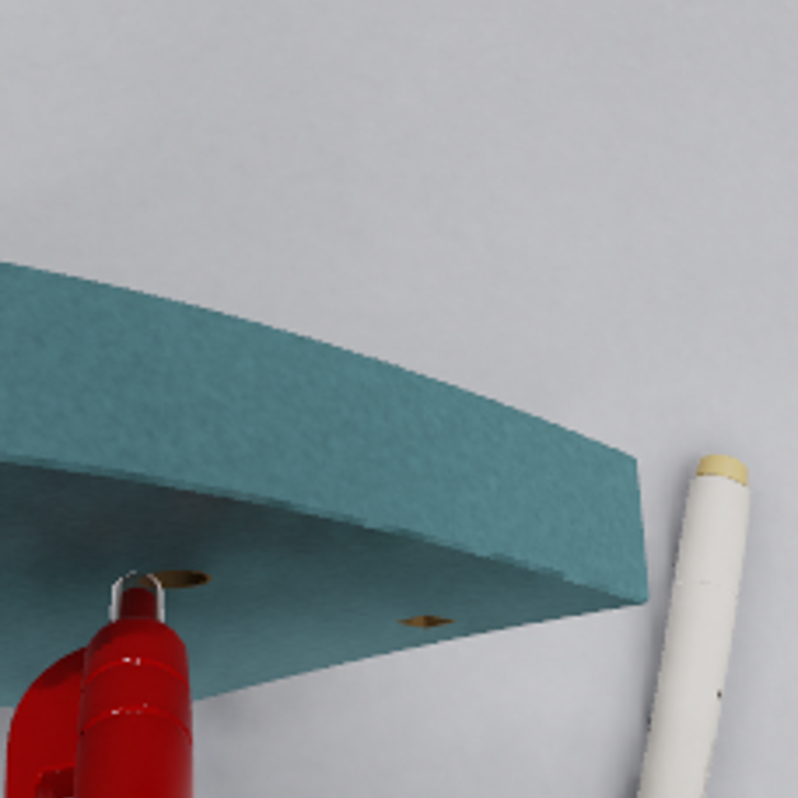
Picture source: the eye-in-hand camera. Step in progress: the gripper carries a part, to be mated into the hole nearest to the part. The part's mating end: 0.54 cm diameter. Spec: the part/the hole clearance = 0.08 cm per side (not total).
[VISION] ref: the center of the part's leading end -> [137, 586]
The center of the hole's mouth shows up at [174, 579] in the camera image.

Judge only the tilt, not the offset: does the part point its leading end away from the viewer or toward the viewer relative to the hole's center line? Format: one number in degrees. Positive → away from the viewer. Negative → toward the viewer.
41

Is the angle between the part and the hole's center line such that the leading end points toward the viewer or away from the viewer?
Away

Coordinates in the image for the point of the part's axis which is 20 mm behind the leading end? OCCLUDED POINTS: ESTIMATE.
[136, 700]

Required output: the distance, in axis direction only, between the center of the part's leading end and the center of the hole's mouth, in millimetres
1.6 mm

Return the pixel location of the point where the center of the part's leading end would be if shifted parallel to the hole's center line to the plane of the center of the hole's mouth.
[136, 573]
